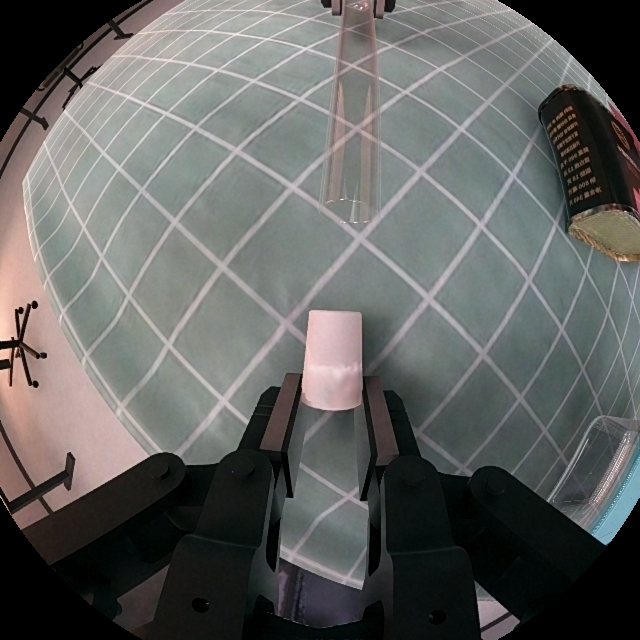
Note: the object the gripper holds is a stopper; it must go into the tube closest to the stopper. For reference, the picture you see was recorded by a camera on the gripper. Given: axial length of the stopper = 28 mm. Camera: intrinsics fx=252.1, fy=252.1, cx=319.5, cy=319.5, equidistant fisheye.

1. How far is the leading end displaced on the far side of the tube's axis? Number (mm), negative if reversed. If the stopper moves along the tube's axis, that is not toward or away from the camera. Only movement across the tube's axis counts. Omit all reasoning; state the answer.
0.3
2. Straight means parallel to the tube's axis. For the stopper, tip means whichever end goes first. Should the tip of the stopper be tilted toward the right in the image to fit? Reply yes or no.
yes
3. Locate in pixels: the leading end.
[335, 311]
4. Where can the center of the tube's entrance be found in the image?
[349, 214]
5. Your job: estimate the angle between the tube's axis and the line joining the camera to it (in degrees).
67
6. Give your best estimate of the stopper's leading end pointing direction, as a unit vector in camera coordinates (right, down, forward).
[0.04, -1.00, -0.02]
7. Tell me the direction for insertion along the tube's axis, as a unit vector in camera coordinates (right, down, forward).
[0.09, -1.00, -0.04]
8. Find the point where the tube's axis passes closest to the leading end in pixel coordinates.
[341, 311]
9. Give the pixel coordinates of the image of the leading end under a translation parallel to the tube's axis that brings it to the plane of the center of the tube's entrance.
[343, 213]
